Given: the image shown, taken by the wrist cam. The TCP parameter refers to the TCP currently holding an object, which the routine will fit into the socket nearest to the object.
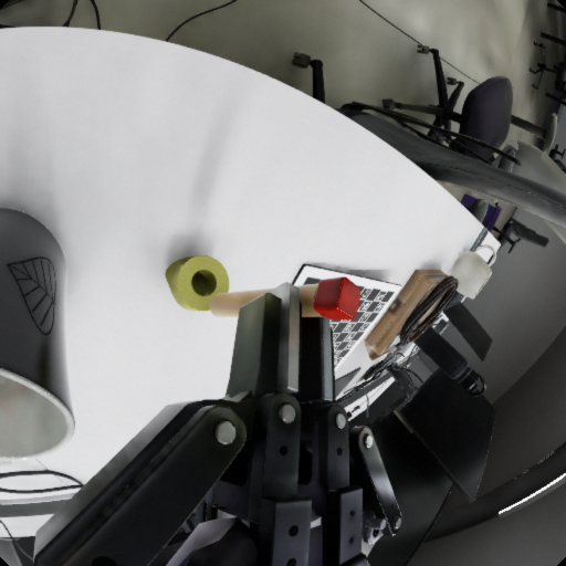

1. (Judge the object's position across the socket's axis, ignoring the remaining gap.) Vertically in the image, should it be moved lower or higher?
Higher
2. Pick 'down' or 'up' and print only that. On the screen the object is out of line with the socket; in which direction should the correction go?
up
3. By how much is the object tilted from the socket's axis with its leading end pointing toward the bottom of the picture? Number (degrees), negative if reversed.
-2
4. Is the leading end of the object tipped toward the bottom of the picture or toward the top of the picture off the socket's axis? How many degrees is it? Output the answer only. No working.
up, 2°
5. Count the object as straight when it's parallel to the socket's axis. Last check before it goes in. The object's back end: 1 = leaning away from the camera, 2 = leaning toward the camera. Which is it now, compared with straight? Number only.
1
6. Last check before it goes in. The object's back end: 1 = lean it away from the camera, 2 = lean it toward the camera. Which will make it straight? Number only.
2
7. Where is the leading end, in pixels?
(220, 305)
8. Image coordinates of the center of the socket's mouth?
(204, 282)
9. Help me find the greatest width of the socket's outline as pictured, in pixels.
27 px
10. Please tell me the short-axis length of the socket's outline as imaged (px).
25 px
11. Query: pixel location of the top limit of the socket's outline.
(201, 269)
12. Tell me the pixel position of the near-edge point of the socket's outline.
(191, 285)
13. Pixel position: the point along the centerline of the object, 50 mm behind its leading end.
(278, 302)
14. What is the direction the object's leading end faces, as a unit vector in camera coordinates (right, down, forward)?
[-0.65, 0.09, 0.76]
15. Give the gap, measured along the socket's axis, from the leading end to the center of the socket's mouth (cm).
1.99 cm
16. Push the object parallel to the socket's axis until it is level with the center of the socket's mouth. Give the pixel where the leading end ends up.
(208, 306)
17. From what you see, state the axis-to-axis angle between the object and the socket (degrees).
5°
